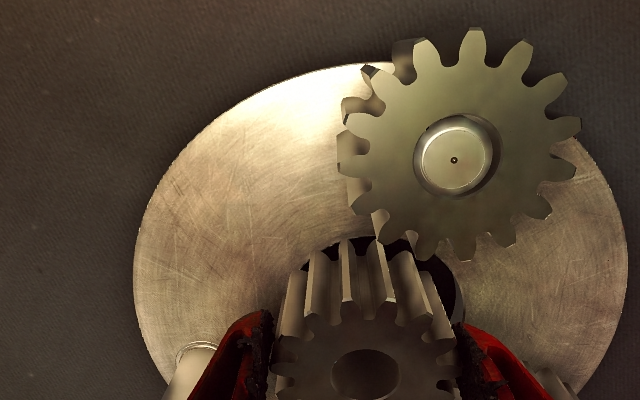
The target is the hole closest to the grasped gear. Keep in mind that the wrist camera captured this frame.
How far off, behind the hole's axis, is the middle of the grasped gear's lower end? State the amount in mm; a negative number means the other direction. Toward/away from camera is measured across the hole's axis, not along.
-5
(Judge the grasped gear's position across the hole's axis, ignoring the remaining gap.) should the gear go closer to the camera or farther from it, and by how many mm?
farther from the camera, 5 mm
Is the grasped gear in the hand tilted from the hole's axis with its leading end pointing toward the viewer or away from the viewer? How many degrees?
2 degrees toward
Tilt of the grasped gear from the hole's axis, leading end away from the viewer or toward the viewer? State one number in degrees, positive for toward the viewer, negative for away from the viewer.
2
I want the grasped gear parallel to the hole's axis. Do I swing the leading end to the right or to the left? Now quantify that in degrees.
0 degrees
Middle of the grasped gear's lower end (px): (359, 304)
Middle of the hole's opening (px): (373, 317)
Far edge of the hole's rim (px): (381, 385)
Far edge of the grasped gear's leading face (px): (366, 363)
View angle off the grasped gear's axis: 38 degrees
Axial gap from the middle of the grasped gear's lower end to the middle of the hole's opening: 1 mm
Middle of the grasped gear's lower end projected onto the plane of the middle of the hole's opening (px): (358, 302)
